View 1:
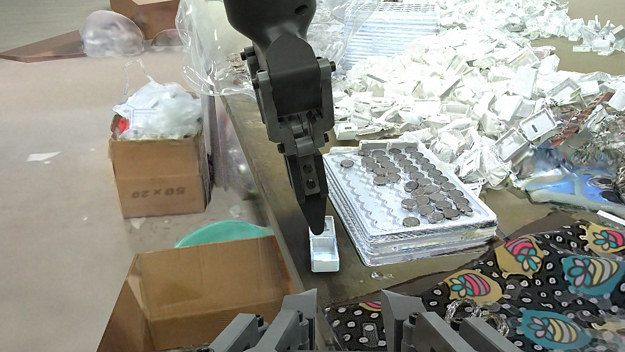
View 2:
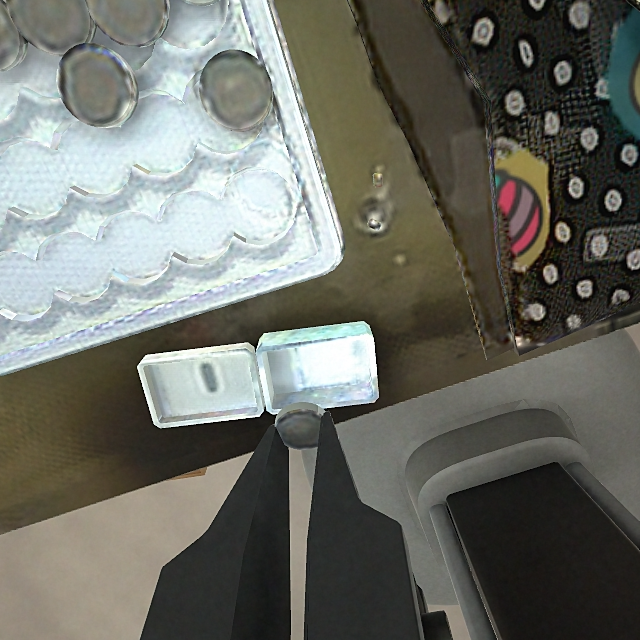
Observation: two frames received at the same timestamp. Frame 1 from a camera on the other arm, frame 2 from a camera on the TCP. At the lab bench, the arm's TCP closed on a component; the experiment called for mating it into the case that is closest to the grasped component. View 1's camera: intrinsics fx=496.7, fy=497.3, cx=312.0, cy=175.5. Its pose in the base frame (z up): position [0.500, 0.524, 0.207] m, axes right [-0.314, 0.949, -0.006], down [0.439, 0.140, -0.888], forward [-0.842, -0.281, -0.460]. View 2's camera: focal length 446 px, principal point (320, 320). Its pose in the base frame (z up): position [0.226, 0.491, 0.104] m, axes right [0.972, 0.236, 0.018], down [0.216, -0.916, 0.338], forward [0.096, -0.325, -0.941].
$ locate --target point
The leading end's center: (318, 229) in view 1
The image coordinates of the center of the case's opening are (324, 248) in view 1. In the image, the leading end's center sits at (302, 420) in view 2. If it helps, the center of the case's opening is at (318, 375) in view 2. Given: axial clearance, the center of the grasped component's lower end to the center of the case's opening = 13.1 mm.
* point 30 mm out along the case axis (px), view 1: (324, 210)
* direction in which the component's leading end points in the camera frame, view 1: [0.20, 0.88, 0.43]
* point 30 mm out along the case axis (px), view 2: (321, 455)
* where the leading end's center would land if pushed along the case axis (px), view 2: (303, 389)
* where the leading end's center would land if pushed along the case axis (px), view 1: (318, 245)
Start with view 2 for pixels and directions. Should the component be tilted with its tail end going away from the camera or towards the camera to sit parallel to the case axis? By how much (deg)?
towards, 12 degrees
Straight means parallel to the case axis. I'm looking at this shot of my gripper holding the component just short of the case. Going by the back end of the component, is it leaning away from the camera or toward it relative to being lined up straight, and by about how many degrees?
Away from the camera, 12°
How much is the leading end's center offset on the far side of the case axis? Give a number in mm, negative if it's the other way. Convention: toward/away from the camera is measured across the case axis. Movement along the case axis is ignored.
3.8
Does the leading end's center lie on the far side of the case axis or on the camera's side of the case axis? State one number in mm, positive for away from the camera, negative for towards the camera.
3.8
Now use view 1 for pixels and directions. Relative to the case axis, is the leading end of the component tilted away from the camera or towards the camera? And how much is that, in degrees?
towards, 1 degree
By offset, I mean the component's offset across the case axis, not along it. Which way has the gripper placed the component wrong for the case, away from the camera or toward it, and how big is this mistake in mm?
Away from the camera, 3.7 mm.
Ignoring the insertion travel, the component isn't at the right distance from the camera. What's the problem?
It's too far from the camera.
